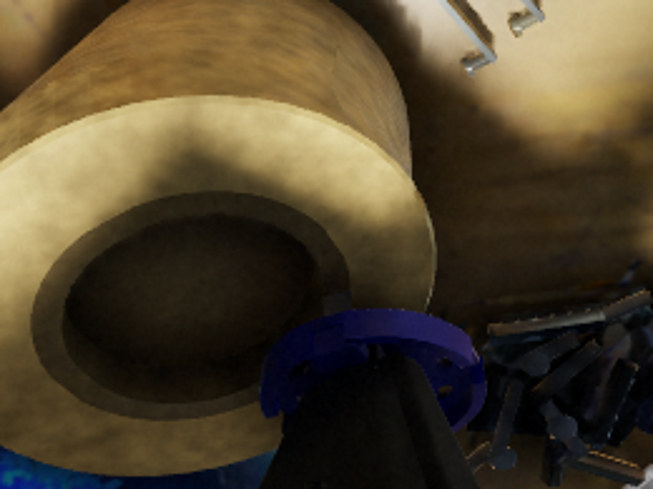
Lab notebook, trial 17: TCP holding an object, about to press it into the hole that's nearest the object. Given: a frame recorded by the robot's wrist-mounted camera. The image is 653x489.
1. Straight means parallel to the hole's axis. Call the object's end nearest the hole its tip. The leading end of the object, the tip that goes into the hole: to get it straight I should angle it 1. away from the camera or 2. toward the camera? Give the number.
1
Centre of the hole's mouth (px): x=200, y=315

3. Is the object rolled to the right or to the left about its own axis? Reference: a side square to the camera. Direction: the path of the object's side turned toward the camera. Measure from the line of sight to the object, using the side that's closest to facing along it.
Left
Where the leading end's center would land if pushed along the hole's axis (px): x=369, y=330

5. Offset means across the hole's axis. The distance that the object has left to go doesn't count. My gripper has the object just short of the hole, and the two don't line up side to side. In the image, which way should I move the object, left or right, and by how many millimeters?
Left, 18.9 mm

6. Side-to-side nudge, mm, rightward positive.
-18.9 mm
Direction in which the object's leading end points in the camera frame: [-0.07, -0.72, 0.69]
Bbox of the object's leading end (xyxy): [322, 288, 416, 384]
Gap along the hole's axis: 1.6 mm
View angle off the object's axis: 56°

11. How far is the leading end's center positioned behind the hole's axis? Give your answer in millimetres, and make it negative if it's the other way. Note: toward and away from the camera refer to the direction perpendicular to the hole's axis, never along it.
+11.3

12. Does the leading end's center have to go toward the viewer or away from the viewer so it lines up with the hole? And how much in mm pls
11.3 mm toward
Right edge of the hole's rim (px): x=324, y=278
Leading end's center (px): x=372, y=339
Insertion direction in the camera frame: [-0.33, -0.59, 0.74]

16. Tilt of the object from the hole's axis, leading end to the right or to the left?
Right

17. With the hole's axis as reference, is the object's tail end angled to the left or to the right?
Left
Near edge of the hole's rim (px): x=164, y=221
